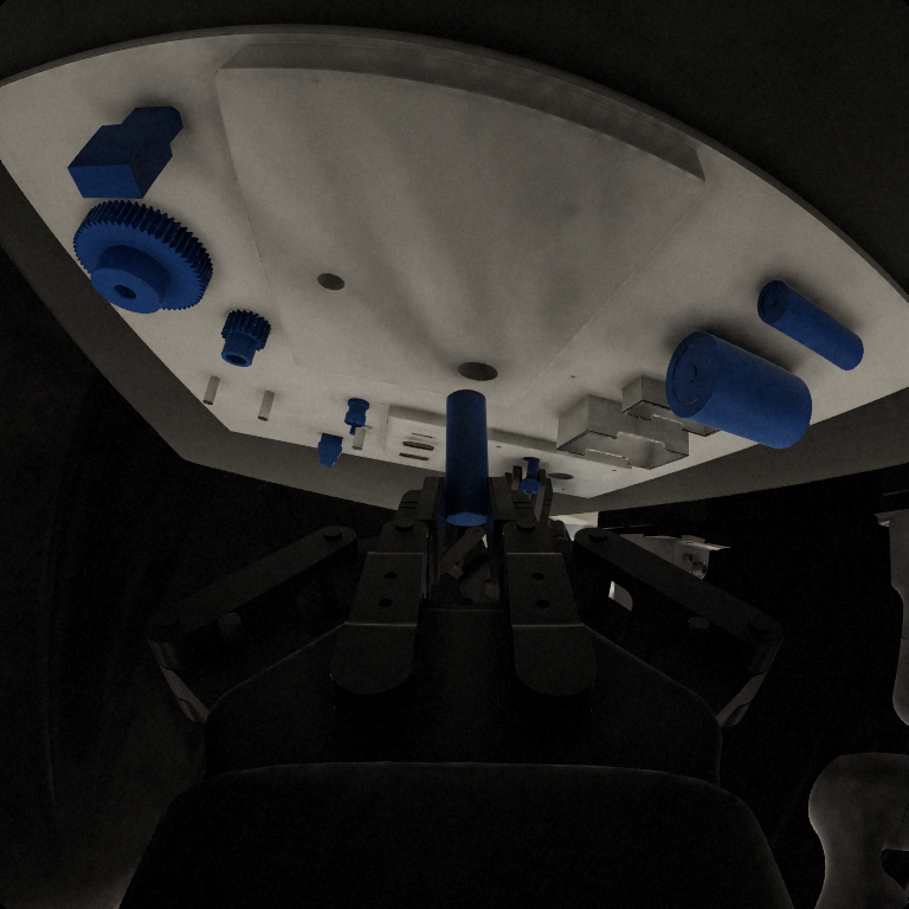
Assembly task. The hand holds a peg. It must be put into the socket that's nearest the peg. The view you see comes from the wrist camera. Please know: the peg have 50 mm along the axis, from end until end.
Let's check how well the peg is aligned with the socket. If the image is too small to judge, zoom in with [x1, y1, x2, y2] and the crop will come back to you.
[340, 280, 560, 500]
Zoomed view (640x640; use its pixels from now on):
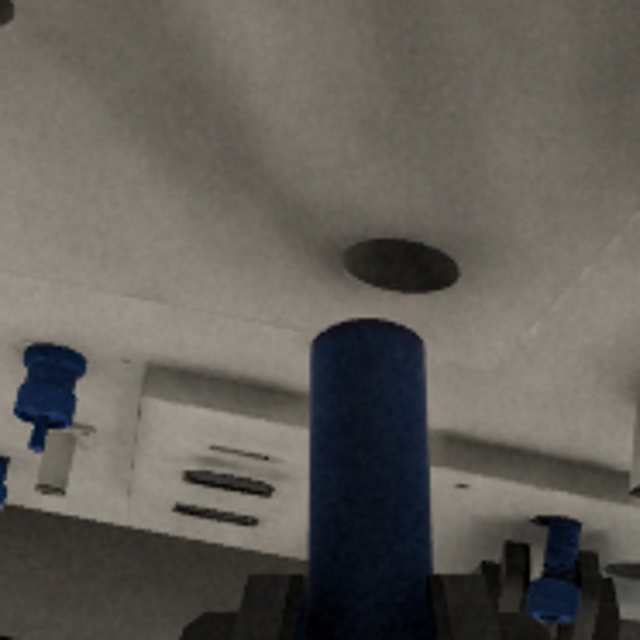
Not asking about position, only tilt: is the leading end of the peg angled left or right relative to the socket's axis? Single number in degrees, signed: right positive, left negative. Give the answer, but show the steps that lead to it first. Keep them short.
Leading end at (367, 347)
30 mm back along its center line: (368, 547)
If it were straight, that would be at (336, 558)
The difference has a component of 30.3 px right
At about 7.69 px/mm, that's 30.3 / 7.69 = 3.9 mm
Its back end leans asin(3.9 / 30) = 7° that way, so its leading end points left
Answer: -7
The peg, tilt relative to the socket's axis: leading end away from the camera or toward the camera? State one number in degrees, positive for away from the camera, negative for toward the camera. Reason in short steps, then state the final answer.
If it were straight, the peg would be seen about 68° from end-on
It's seen about 58° from end-on
Its back end leans 68 - 58 = 10° toward the camera, so its leading end points away from the camera
Answer: 10
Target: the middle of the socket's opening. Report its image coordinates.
(400, 267)
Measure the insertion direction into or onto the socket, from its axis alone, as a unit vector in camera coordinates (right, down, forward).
[0.14, -0.96, 0.25]
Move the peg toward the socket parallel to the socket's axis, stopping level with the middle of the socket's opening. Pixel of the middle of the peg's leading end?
(380, 265)
